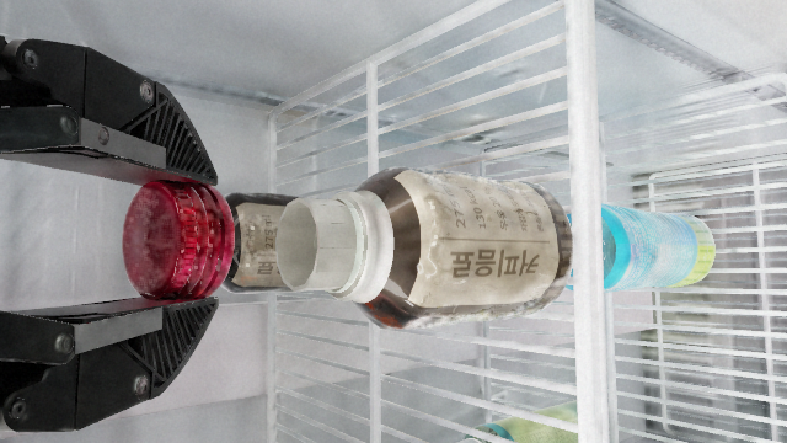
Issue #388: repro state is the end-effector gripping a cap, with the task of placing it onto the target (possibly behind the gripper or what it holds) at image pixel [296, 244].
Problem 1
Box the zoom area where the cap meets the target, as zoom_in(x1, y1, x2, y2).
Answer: zoom_in(90, 100, 380, 390)
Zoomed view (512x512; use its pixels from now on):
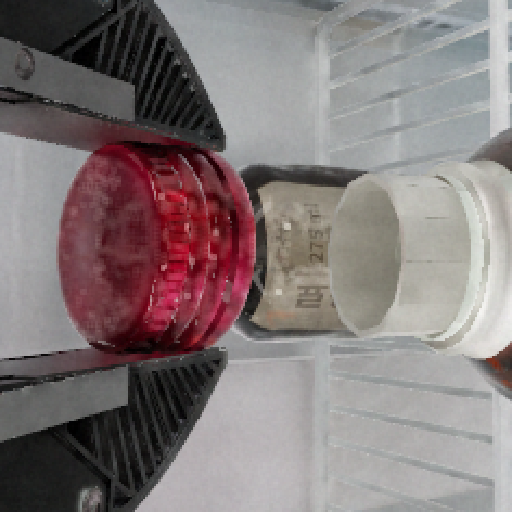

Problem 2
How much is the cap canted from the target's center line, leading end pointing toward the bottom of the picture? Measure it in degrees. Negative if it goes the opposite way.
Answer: 0

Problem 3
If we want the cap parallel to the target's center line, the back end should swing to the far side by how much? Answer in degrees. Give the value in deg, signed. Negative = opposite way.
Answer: 14

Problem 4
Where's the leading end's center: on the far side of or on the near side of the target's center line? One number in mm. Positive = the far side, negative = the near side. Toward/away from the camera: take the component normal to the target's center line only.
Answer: 9.8

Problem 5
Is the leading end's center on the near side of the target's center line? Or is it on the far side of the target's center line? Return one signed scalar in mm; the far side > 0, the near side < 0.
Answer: 9.8
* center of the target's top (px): [364, 255]
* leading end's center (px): [199, 249]
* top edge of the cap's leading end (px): [203, 149]
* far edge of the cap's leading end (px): [145, 248]
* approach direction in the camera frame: [0.79, 0.04, 0.62]
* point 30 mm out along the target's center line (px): [215, 252]
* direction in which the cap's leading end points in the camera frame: [0.61, 0.05, 0.79]
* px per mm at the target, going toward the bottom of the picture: 5.0

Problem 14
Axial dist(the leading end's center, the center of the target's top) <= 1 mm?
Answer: no
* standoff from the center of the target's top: 29.5 mm
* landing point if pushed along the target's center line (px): [341, 252]
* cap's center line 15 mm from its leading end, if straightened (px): [116, 247]
